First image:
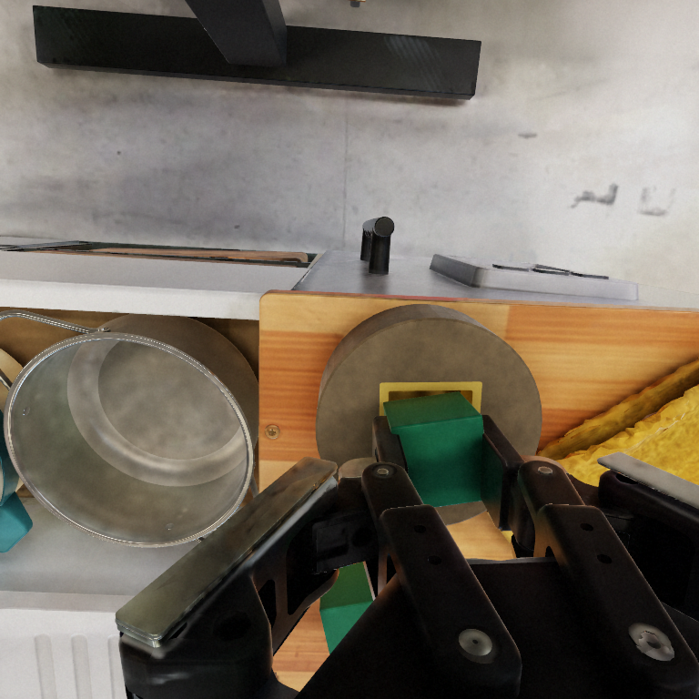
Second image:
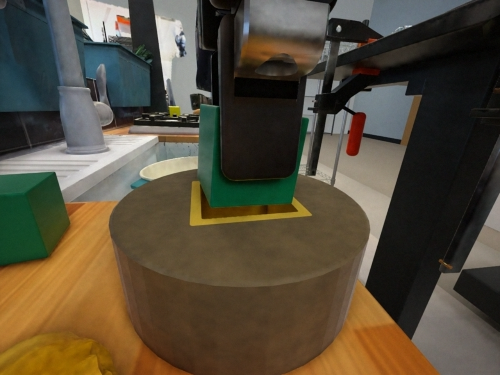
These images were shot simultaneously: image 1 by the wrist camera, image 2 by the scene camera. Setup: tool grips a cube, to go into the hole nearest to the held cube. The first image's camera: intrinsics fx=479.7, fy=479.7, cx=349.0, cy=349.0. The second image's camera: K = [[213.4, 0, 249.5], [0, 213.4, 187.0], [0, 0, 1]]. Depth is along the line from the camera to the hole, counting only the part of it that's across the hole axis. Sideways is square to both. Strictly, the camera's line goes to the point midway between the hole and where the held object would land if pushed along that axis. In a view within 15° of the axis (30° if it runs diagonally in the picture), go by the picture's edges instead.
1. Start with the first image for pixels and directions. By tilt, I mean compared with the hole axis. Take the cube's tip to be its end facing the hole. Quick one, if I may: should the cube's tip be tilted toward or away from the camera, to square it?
Toward
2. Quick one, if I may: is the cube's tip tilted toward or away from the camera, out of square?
Away
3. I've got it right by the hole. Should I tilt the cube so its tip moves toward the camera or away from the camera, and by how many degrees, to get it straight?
Tip toward the camera, 4.2°
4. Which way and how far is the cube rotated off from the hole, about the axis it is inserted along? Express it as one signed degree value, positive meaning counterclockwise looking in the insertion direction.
+7.4°
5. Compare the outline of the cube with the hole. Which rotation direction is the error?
Counterclockwise
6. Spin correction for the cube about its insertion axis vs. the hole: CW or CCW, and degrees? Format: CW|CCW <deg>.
CW 7.4
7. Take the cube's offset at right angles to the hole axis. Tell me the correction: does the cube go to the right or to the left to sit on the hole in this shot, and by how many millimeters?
To the right, 1.9 millimeters
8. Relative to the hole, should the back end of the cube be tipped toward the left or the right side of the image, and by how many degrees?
Toward the left side, 2.2 degrees
